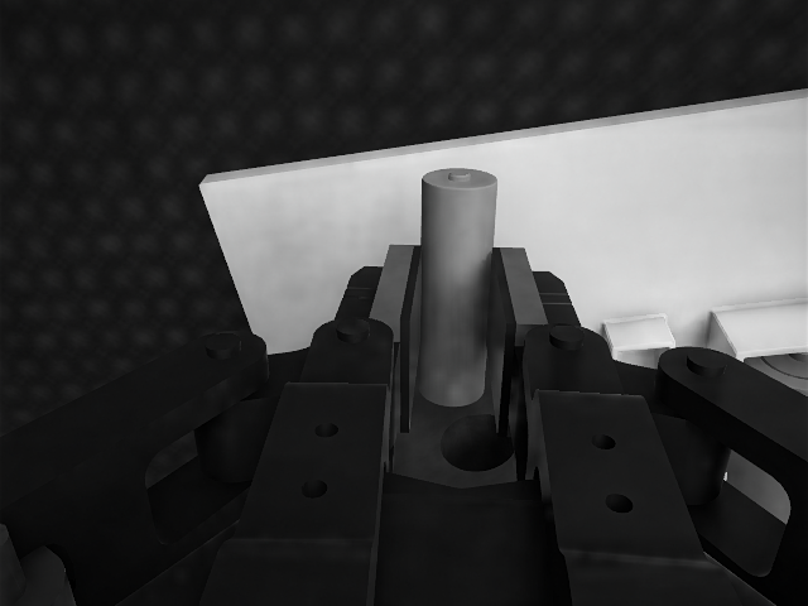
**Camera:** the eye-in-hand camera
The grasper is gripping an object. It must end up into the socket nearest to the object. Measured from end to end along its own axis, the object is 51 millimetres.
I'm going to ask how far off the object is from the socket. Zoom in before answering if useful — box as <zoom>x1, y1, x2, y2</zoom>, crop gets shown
<zoom>230, 146, 690, 606</zoom>
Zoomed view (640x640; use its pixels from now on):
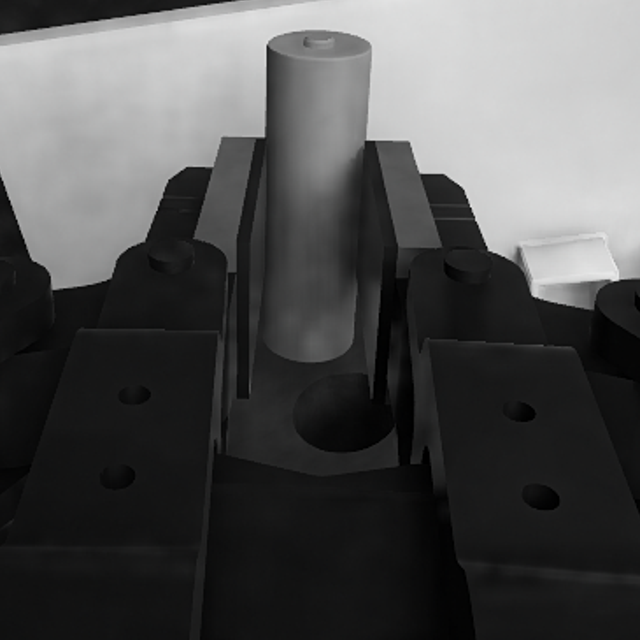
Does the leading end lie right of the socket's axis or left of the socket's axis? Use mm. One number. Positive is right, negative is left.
-4
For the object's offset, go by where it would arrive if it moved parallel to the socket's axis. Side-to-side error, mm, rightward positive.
-4 mm
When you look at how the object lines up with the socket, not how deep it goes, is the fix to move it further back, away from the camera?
No
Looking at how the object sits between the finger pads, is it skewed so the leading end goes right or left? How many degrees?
0.1 degrees left
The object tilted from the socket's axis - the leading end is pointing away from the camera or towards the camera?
Towards
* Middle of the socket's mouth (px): [345, 410]
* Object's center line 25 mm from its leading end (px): [313, 202]
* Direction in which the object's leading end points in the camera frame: [0.00, 0.90, 0.44]
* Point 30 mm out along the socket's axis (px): [322, 266]
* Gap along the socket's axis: 10 mm
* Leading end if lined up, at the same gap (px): [338, 365]
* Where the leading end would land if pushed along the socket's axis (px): [315, 383]
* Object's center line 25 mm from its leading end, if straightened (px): [285, 215]
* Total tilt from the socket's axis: 12.6 degrees
